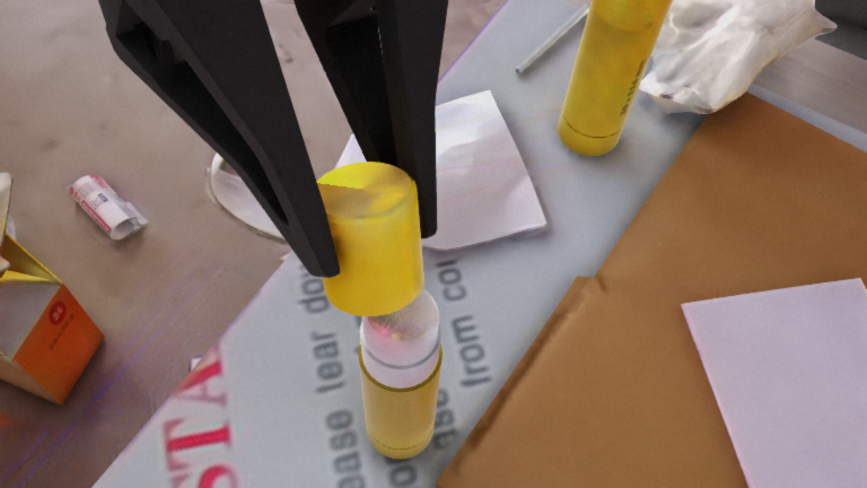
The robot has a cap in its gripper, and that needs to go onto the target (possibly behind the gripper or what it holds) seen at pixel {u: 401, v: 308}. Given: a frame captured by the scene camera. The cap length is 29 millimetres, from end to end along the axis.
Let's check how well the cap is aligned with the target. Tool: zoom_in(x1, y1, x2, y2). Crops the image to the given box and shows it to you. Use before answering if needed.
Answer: zoom_in(280, 180, 480, 380)
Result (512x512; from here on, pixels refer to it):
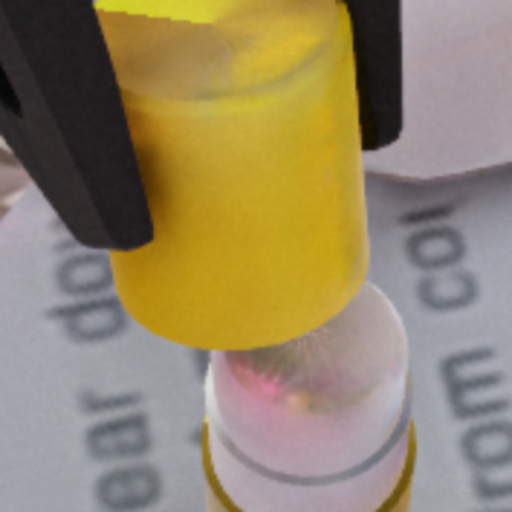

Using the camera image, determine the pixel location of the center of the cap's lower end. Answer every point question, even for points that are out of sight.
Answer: (241, 261)

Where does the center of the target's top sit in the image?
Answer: (310, 330)

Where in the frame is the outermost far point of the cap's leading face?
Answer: (245, 182)

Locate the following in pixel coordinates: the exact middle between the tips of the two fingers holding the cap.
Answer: (245, 193)

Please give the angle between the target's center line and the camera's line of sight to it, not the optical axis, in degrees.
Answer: 27 degrees

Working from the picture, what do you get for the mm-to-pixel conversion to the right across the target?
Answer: 9.7

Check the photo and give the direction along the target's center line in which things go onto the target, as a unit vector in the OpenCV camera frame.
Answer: [-0.04, 0.52, 0.85]

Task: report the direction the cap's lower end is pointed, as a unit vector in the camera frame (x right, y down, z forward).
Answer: [0.05, 0.78, 0.62]

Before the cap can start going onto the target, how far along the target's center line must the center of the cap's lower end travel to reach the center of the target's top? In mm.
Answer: 7.2 mm

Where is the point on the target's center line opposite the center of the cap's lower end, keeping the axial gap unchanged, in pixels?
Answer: (310, 297)

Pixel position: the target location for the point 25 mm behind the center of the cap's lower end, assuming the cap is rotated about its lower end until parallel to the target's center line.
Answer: (235, 128)

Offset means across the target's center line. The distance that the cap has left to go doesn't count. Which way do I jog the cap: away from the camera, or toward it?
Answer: toward

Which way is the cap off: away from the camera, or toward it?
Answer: away

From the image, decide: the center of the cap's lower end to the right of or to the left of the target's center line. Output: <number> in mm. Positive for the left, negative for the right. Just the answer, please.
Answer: 6.9

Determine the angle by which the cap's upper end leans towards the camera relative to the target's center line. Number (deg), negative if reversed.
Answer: -21

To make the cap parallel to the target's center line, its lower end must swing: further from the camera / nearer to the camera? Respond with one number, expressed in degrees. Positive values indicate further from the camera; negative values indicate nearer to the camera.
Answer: 21

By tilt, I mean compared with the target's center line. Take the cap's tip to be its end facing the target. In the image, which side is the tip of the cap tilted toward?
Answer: Right

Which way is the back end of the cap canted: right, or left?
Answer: It's canted left.
